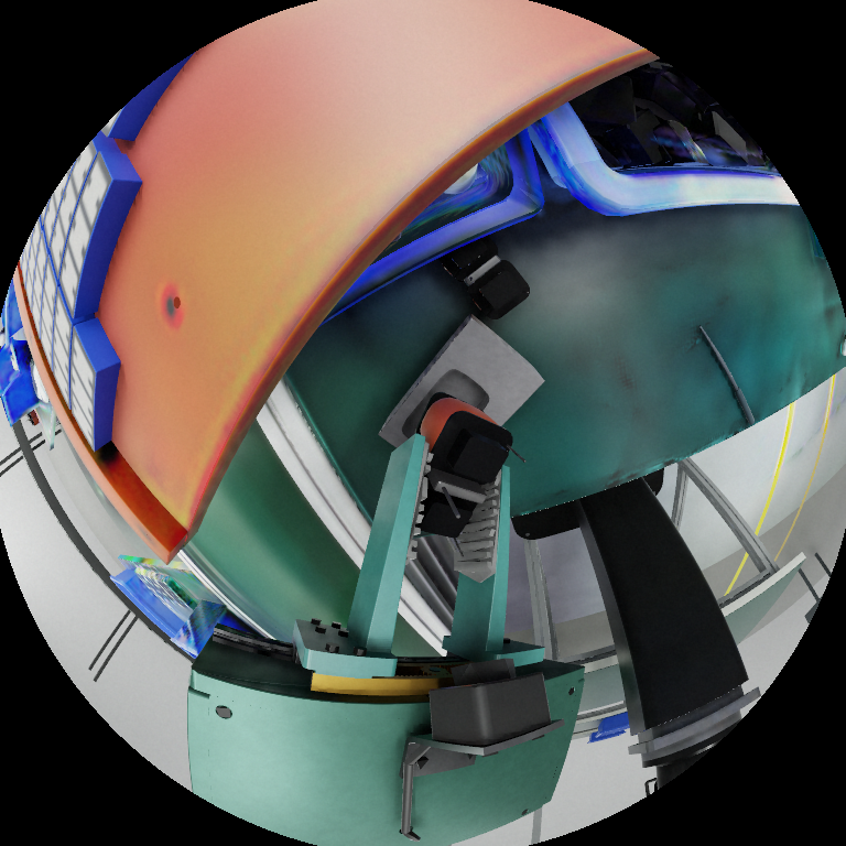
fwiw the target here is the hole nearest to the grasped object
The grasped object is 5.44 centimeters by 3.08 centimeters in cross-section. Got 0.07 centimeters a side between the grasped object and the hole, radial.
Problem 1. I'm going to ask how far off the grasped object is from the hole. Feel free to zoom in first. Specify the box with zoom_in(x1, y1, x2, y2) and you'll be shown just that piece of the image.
zoom_in(280, 330, 550, 600)
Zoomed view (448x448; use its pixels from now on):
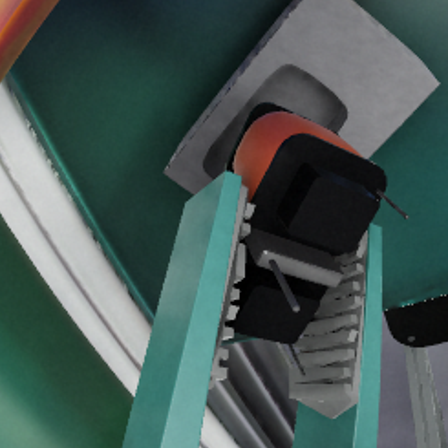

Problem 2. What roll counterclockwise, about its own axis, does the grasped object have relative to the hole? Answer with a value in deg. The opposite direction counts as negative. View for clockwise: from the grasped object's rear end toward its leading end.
10

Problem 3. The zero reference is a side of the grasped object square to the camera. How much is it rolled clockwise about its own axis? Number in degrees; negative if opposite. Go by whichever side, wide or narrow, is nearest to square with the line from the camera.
-35

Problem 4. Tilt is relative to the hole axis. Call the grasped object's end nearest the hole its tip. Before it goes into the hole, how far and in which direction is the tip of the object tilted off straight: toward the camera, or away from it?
8° away from the camera

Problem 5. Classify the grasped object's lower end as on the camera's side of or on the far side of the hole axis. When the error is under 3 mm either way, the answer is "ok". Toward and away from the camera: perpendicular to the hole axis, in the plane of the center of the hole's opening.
ok

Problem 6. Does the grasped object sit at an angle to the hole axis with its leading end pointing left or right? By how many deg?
left, 19°

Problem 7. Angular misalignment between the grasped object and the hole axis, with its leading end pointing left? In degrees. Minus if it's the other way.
19
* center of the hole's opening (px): (272, 140)
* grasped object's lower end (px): (261, 198)
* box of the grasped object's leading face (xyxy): [178, 96, 345, 283]
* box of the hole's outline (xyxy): [202, 64, 348, 206]
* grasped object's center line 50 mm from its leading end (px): (324, 301)
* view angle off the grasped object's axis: 29°
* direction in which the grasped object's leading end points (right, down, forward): [-0.21, -0.34, 0.92]
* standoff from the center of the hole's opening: 41 mm
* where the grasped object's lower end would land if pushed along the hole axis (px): (272, 140)
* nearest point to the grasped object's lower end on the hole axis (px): (261, 198)
